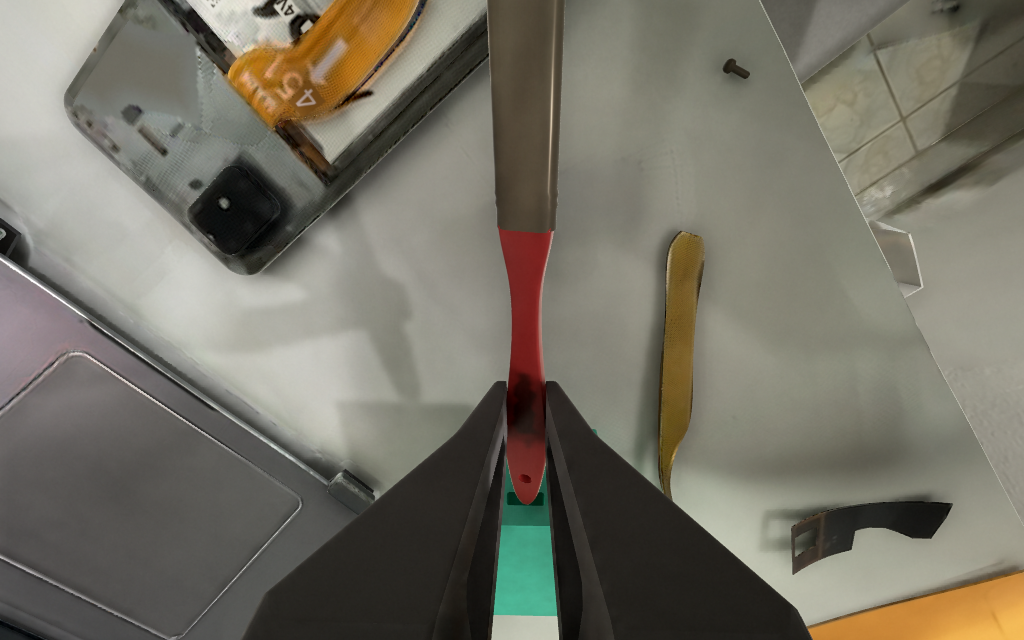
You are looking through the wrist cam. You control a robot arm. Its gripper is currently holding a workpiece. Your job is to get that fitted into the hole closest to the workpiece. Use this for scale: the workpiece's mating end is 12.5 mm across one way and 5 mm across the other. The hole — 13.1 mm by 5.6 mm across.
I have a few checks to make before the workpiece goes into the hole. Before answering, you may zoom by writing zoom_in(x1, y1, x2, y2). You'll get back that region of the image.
zoom_in(430, 380, 600, 550)
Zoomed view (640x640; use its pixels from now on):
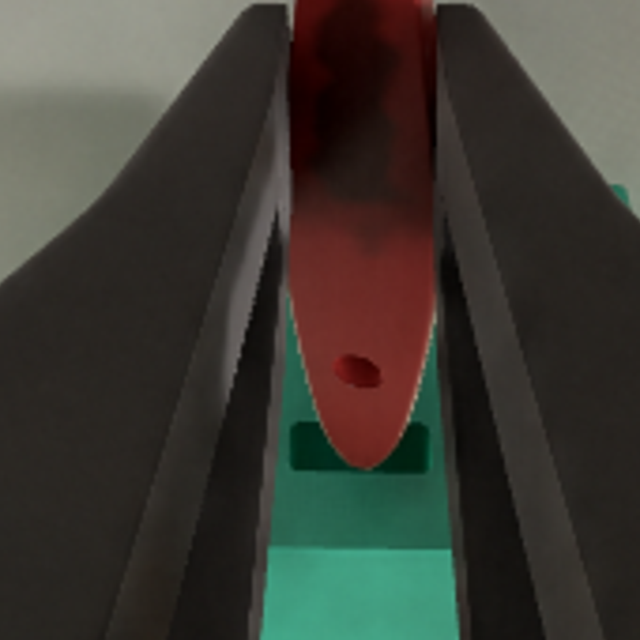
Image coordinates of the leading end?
[365, 447]
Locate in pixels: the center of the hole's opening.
[359, 446]
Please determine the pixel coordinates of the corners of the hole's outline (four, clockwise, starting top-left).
[289, 421], [429, 422], [432, 473], [287, 471]
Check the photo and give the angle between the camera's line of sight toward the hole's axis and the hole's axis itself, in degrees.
41 deg
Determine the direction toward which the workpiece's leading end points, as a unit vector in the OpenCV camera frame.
[0.02, 0.83, 0.55]
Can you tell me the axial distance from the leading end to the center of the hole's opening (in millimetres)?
2.6 mm
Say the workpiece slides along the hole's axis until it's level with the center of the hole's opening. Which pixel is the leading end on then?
[364, 467]
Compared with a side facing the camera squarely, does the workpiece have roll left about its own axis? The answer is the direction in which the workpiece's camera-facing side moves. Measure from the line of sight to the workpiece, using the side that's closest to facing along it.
Yes
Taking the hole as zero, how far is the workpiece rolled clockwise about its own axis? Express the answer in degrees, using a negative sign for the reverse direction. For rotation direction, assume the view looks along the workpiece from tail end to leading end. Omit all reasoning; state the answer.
14
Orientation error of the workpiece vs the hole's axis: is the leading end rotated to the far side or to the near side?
Far side
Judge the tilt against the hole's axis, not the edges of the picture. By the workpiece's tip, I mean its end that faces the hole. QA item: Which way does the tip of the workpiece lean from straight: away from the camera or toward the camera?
The tip leans 8° away from the camera.
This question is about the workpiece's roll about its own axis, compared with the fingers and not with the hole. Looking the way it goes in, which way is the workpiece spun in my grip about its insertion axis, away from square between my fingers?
Clockwise
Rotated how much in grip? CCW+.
-14°
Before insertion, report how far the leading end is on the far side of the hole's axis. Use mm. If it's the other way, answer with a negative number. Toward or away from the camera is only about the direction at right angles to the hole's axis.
-2.2
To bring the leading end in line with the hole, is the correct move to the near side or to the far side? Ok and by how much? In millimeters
Far side, 2.2 mm
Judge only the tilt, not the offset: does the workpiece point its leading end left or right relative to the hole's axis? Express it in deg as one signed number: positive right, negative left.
0
